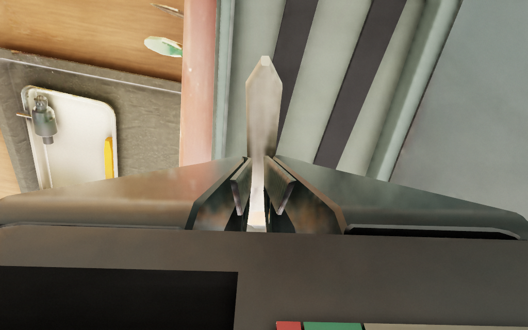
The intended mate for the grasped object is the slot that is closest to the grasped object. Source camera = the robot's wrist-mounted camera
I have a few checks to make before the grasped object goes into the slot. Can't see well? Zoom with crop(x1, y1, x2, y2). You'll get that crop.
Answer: crop(200, 150, 300, 250)
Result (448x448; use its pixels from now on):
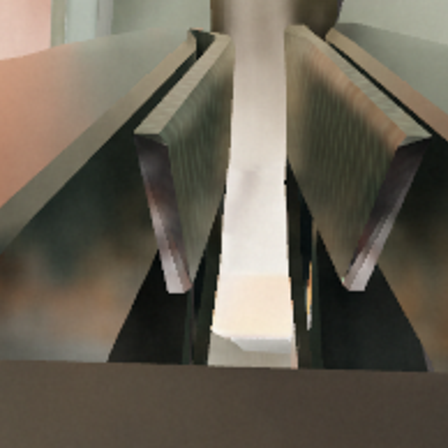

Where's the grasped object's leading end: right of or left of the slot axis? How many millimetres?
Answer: left, 3.0 mm

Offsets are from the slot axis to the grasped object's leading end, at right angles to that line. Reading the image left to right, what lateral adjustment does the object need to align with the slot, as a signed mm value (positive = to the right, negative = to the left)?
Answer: +3.0 mm
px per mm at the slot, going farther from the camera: 9.4

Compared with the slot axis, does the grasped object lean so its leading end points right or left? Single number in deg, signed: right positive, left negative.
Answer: 0

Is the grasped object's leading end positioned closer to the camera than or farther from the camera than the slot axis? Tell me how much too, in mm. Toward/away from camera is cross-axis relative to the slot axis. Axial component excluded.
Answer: closer, 0.6 mm
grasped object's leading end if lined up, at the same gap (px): (286, 318)
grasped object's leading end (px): (256, 321)
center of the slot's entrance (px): (285, 333)
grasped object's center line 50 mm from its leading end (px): (270, 35)

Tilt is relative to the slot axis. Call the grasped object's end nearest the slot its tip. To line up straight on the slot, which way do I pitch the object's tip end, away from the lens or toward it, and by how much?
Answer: Away from the lens, 6°

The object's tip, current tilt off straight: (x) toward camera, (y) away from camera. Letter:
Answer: x

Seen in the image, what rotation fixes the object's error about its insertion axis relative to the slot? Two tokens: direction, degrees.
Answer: clockwise 4

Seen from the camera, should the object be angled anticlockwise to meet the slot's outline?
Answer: No
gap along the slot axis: 5.0 mm
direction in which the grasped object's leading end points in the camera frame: [-0.04, 0.55, 0.83]
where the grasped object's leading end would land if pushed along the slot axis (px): (255, 336)
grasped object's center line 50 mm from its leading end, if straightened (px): (265, 101)
